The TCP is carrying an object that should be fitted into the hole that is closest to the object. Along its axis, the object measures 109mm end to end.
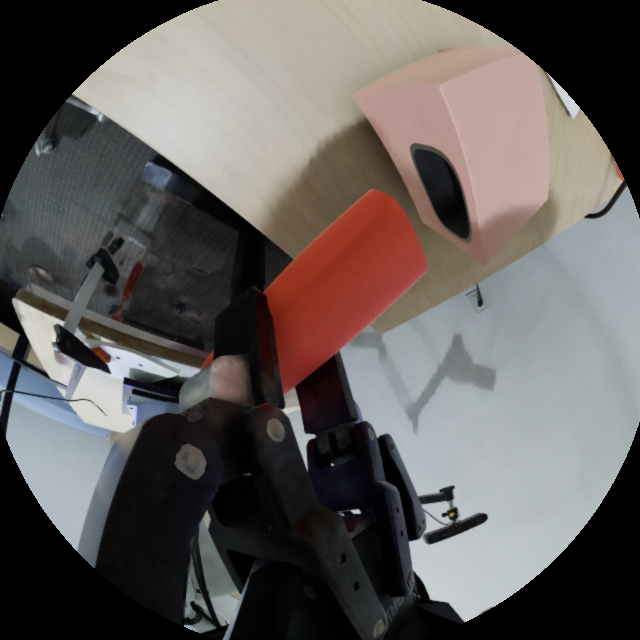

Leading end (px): (402, 233)
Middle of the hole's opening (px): (444, 197)
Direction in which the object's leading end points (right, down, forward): [0.72, -0.67, -0.19]
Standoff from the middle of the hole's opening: 25 mm
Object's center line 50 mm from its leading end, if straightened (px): (301, 320)
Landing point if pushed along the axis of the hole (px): (446, 196)
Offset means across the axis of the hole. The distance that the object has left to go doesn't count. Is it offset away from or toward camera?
Toward
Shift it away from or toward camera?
Away
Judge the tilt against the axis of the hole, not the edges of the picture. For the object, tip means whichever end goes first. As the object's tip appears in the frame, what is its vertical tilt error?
Tip tilted up
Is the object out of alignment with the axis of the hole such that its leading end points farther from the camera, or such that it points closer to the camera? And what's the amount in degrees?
Farther, 5°
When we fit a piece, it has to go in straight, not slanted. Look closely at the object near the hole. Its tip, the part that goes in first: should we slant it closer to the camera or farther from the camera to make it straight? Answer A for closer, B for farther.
A
